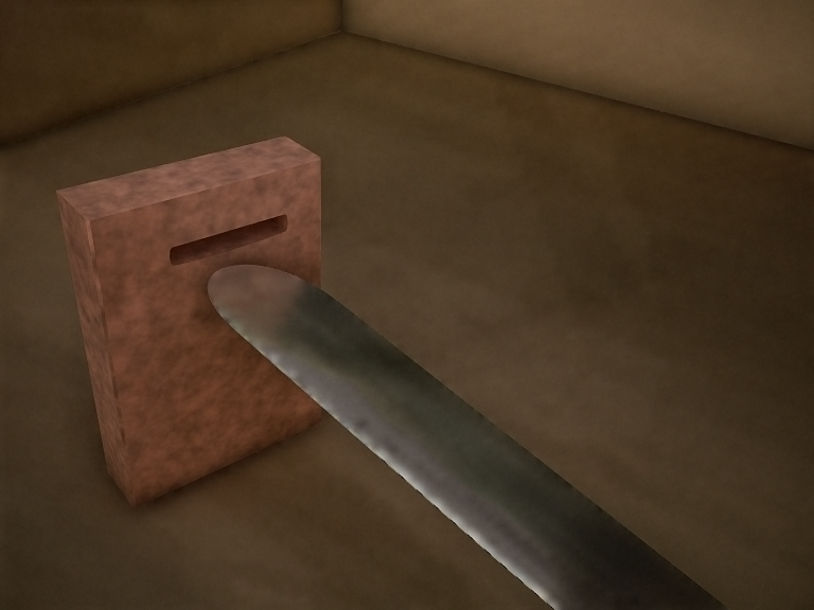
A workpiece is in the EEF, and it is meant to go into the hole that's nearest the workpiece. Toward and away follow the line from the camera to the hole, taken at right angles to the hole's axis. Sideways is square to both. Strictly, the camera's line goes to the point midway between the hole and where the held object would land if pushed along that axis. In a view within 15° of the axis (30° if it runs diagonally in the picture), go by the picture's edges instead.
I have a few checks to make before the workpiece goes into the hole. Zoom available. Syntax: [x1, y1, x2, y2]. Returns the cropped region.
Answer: [60, 40, 550, 530]
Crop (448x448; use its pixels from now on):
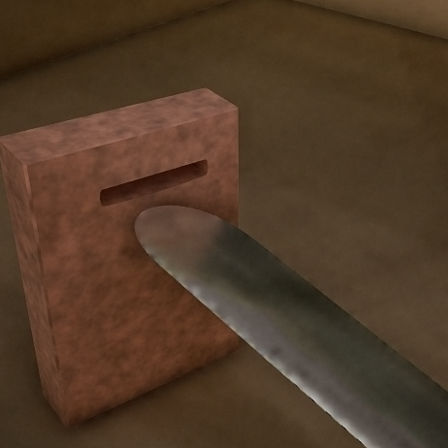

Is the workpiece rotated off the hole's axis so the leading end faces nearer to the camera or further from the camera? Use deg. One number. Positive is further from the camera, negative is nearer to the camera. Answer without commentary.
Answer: -9.7

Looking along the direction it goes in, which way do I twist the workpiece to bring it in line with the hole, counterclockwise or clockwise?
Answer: Twist it 12.8° counterclockwise.

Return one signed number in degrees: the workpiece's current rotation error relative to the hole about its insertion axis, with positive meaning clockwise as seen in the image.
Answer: 12.8

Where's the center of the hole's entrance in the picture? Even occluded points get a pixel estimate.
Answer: (156, 183)

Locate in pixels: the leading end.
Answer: (156, 207)

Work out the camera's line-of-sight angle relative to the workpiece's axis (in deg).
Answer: 50.0°

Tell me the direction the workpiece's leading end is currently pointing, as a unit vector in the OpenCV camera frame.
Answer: [-0.70, -0.52, 0.49]

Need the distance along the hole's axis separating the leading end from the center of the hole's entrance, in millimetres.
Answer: 3 mm

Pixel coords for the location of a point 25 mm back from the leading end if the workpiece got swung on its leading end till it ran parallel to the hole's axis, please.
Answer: (213, 255)

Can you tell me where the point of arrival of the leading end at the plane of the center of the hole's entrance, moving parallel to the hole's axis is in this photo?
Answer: (149, 202)

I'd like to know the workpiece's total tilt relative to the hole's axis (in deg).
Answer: 9.7°
